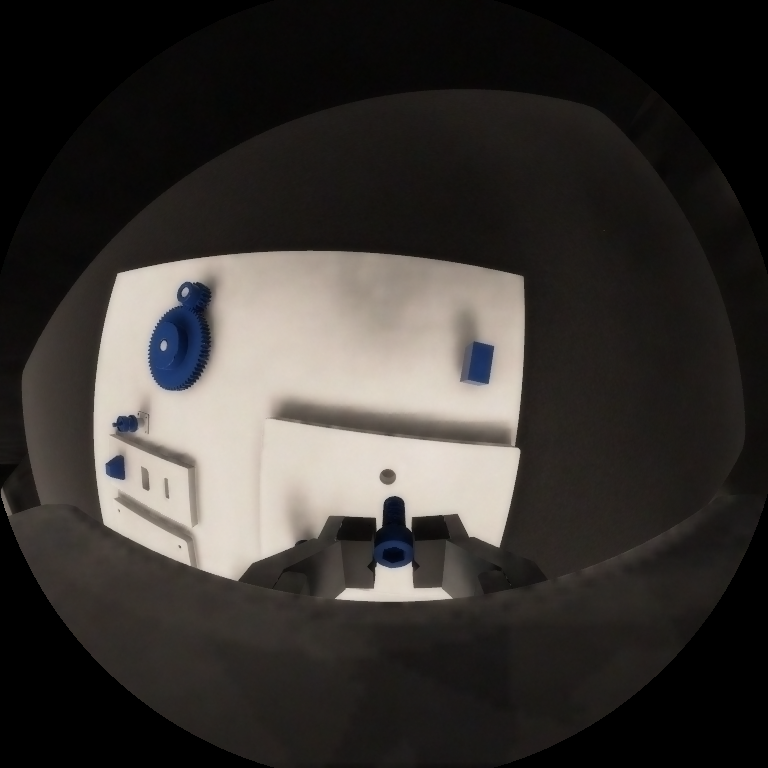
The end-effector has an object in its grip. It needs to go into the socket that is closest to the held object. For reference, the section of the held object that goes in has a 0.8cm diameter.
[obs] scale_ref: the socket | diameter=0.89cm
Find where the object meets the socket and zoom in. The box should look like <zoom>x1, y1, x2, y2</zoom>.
<zoom>350, 460, 480, 590</zoom>
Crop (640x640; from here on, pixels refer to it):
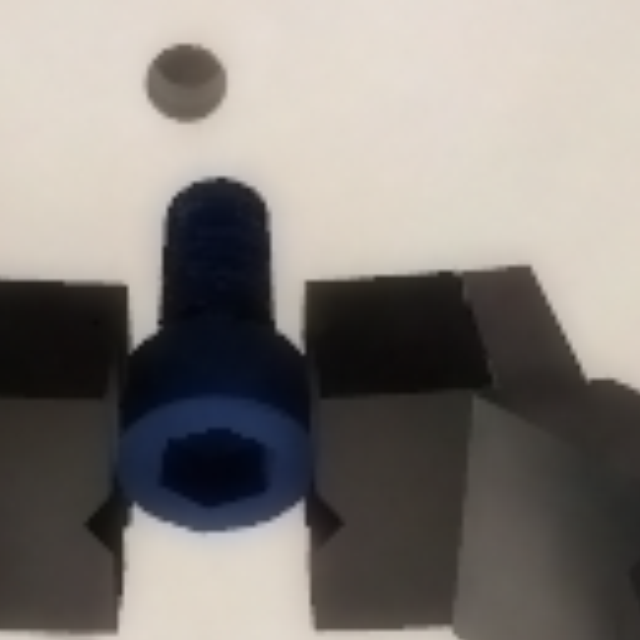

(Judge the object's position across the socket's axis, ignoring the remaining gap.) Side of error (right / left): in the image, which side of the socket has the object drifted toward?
Right

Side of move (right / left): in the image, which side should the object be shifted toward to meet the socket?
Left

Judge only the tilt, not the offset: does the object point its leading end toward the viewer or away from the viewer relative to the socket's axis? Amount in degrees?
13° toward

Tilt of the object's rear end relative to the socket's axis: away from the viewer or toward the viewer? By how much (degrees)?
13° away

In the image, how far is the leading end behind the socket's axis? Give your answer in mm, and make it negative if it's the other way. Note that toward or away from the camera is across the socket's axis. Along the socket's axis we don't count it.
-2.8

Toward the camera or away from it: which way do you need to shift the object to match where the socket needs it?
Away

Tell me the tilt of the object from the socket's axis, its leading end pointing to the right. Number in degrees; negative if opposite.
-1

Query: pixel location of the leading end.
(217, 215)

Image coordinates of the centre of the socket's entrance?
(186, 83)

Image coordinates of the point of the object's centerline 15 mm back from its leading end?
(216, 335)

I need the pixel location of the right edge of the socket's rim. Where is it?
(226, 84)

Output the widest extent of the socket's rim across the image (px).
81

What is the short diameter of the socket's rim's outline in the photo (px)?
75

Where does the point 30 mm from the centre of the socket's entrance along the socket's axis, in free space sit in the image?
(178, 173)

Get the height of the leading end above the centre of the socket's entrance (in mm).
47.1

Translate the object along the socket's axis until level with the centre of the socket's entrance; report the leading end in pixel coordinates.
(217, 60)

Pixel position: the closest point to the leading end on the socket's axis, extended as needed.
(171, 246)
